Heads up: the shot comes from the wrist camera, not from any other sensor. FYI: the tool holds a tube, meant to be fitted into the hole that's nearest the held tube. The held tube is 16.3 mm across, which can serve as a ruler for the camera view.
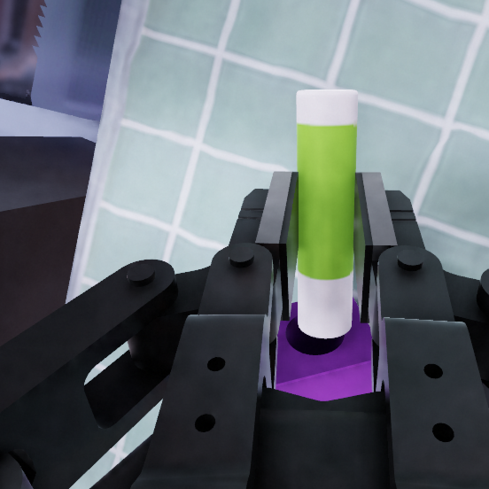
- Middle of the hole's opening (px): (315, 332)
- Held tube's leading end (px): (324, 325)
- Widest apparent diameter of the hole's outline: 59 px
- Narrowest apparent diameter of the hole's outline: 44 px
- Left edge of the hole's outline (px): (285, 331)
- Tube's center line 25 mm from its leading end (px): (325, 248)
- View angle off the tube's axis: 61°
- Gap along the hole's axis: 3 mm
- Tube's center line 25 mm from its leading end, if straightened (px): (325, 260)
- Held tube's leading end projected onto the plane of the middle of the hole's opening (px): (324, 333)

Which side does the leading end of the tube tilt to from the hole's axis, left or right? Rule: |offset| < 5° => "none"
none

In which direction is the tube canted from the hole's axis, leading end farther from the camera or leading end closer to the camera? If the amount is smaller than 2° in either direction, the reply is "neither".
Closer

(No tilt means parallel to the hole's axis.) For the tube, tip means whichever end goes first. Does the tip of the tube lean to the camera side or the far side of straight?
It leans to the camera side, by 16°.
